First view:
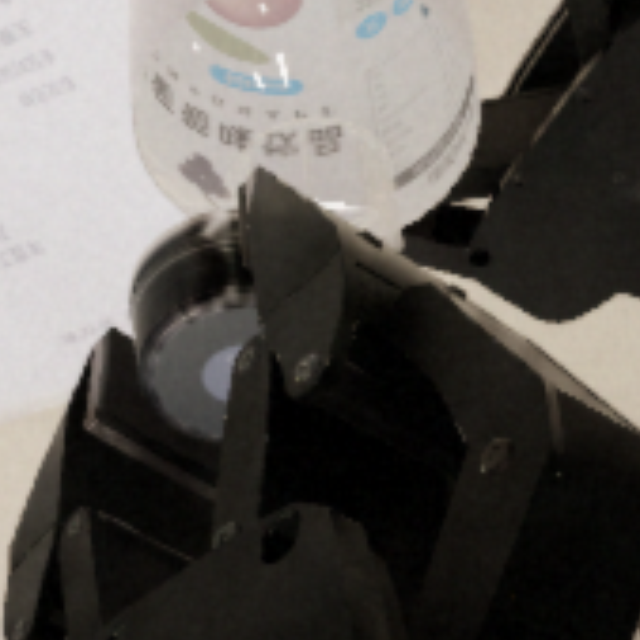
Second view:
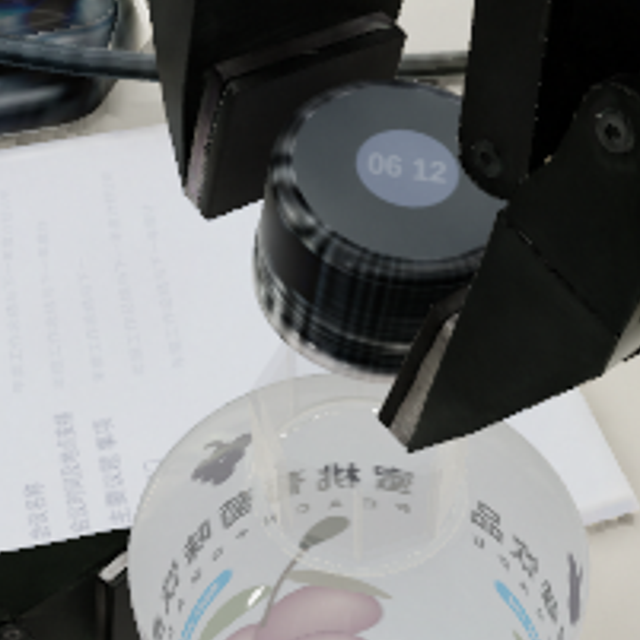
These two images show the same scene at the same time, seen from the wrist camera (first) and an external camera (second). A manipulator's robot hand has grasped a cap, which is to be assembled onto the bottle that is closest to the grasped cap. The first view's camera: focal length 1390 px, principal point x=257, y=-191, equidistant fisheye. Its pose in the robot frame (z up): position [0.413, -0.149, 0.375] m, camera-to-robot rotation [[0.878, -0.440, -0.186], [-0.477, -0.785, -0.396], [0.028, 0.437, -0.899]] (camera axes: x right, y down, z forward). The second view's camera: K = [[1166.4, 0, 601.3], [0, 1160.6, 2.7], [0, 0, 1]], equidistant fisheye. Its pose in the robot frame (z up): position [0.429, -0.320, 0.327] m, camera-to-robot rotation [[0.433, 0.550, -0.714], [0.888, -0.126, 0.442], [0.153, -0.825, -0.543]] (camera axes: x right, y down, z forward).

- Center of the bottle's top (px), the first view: x=321, y=259
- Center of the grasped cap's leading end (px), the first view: x=231, y=289
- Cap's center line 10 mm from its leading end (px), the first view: x=236, y=330
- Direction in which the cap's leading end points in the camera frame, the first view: [-0.10, -0.32, 0.94]
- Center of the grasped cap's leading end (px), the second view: x=381, y=277
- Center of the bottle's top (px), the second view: x=359, y=400
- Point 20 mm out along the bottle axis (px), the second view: x=361, y=288
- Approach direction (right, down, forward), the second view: [-0.15, 0.83, 0.54]
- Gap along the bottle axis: 6.3 mm
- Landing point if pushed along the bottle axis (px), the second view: x=380, y=310
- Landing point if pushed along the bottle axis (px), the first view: x=230, y=261
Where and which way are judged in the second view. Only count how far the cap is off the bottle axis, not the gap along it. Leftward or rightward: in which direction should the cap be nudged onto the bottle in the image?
Leftward
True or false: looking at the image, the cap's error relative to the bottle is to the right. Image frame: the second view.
True
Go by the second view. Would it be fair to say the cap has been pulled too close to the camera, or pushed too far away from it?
pushed
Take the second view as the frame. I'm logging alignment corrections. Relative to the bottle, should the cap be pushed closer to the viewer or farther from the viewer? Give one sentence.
It should be pushed closer to the viewer.
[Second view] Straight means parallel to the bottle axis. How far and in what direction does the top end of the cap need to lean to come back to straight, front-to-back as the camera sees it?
5° away from the camera
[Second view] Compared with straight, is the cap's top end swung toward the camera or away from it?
The top end is swung toward the camera.
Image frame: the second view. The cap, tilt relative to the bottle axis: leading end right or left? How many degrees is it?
Left, 6 degrees
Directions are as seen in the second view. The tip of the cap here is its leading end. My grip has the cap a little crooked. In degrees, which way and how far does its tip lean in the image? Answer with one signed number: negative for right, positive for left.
6°
